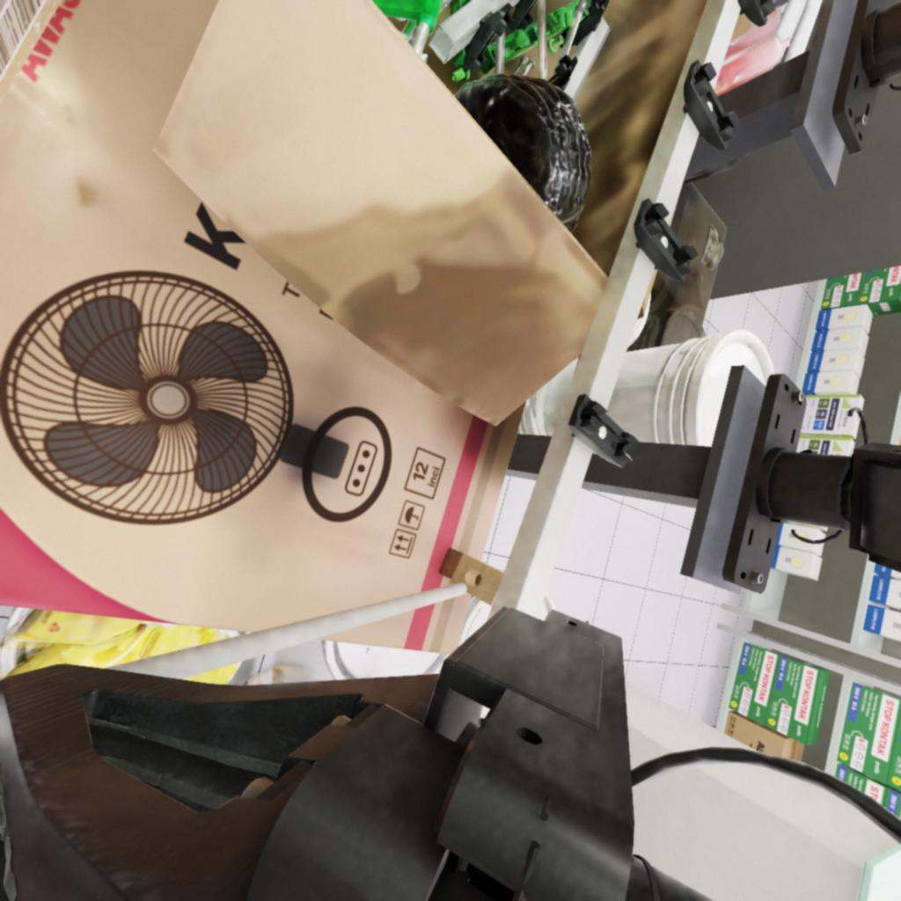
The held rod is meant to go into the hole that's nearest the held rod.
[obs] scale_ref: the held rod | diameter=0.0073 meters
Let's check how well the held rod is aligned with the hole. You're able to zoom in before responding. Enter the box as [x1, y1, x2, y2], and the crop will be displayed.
[400, 540, 500, 640]
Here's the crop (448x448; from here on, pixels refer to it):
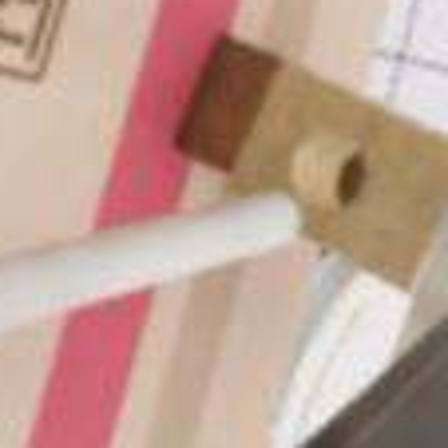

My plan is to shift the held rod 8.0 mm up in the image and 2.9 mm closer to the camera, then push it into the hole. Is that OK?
Not yet. Swing the held rod's back end 11 deg up in the image and 6 deg farther from the camera, pivoting on its leading end. Then make that move, and push it straight in.

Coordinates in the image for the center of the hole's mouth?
[327, 171]

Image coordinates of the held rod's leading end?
[274, 218]

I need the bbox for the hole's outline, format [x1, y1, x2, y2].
[291, 130, 364, 212]

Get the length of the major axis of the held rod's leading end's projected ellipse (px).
57 px

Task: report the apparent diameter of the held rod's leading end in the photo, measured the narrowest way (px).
50 px

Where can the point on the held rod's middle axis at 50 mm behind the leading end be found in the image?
[102, 264]

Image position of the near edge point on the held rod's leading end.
[298, 225]

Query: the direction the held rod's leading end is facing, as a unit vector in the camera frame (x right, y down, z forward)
[0.41, 0.15, 0.90]

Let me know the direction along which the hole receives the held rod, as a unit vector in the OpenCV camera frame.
[0.45, 0.36, 0.82]

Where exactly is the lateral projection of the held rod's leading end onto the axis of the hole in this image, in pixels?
[309, 165]

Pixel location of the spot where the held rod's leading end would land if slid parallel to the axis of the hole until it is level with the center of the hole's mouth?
[292, 223]
